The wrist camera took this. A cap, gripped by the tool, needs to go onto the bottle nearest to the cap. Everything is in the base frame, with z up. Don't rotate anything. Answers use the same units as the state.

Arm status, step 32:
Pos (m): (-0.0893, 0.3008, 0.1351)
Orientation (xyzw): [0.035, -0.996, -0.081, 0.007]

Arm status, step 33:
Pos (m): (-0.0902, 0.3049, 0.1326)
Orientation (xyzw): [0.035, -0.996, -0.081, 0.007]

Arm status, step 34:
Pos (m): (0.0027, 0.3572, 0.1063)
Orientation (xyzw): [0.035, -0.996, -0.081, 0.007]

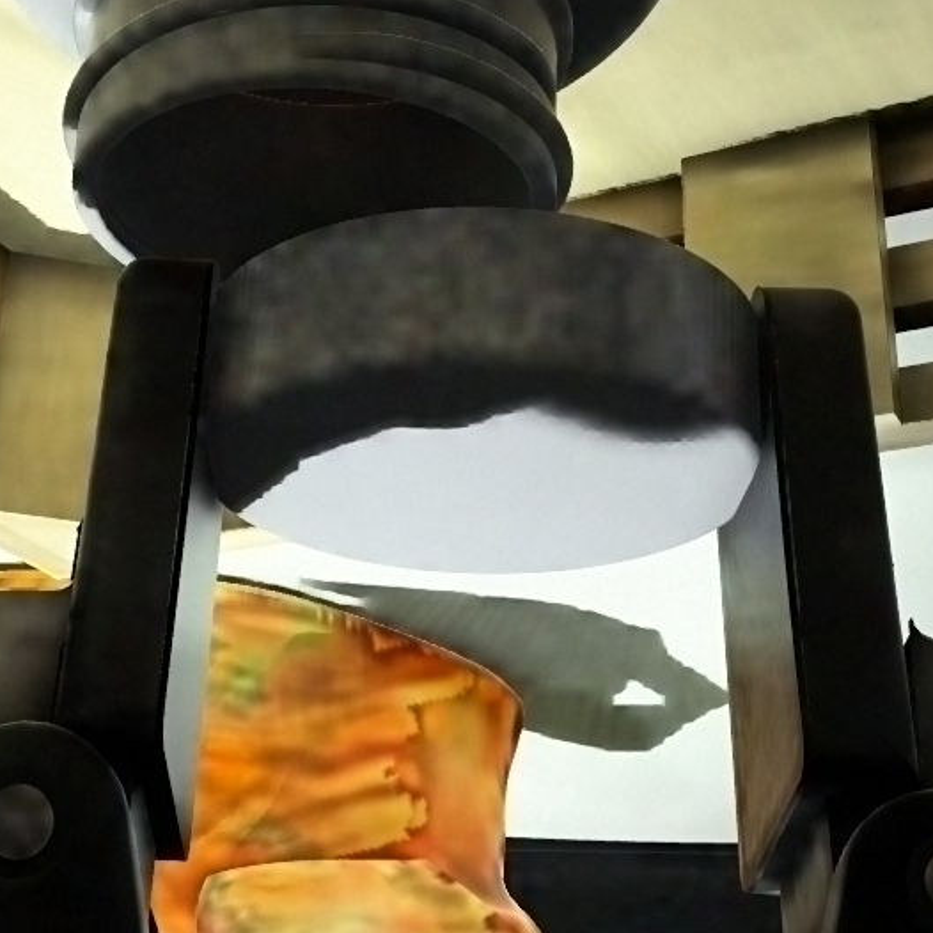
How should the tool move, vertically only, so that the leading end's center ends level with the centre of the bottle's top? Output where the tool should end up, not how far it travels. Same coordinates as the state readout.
(0.0027, 0.3572, 0.0997)
